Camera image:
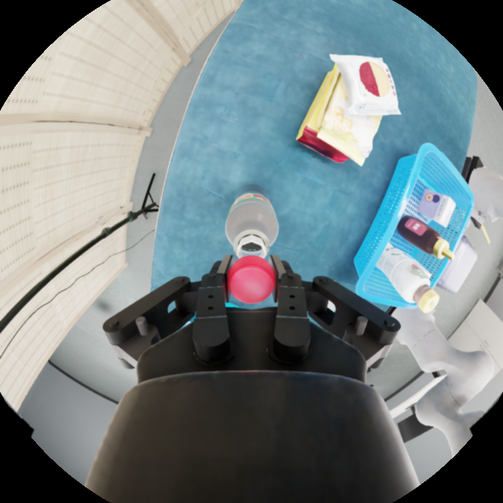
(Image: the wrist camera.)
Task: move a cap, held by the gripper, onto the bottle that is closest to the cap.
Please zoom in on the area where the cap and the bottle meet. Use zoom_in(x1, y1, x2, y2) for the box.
zoom_in(210, 230, 310, 330)
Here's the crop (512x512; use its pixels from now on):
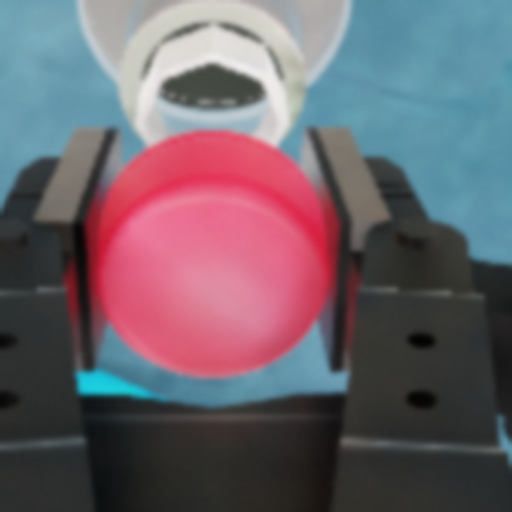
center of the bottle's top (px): (211, 122)
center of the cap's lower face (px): (212, 232)
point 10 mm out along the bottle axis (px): (211, 151)
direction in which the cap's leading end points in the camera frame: [0.00, -0.34, 0.94]
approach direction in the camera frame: [0.01, -0.45, 0.89]
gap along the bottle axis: 31.9 mm
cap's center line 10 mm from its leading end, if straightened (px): (211, 274)
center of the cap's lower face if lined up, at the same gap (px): (210, 228)
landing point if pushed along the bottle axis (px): (213, 126)
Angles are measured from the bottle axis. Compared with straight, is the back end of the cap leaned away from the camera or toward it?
Toward the camera
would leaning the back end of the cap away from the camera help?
yes
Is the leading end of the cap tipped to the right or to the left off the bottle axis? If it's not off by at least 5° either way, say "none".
none
